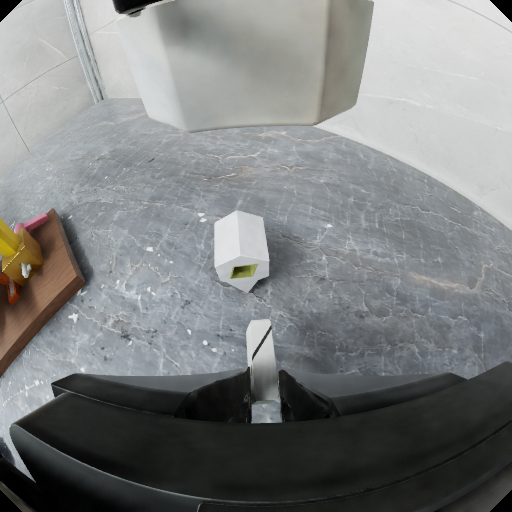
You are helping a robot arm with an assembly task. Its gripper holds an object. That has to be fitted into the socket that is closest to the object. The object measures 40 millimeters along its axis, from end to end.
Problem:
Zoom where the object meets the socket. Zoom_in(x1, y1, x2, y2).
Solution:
zoom_in(130, 200, 330, 400)
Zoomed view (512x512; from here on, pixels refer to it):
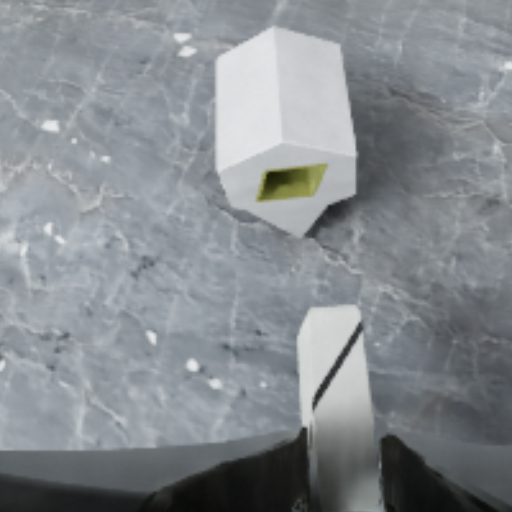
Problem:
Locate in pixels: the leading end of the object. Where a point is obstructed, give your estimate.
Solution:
(327, 316)
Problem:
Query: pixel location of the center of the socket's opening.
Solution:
(290, 183)
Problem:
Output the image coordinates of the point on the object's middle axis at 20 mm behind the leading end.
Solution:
(335, 411)
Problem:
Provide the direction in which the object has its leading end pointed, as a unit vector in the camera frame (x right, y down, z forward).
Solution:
[-0.07, -0.69, 0.72]
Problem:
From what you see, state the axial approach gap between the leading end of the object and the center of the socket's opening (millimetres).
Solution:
33.0
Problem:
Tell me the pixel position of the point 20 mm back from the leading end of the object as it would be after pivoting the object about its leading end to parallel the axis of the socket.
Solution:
(338, 417)
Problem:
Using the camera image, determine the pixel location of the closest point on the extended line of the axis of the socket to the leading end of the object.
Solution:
(302, 325)
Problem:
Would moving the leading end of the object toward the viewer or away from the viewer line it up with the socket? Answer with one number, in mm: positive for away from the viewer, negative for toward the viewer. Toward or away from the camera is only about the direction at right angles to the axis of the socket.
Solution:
+4.2
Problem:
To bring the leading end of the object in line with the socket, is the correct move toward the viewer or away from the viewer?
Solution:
away
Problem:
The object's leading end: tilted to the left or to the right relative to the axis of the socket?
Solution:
right
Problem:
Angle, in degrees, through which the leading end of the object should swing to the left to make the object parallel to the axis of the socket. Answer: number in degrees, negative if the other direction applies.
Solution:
+2
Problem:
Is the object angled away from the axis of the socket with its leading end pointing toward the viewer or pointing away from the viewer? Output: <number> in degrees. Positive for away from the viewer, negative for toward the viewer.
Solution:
+13
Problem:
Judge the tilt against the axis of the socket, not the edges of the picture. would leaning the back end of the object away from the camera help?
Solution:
yes
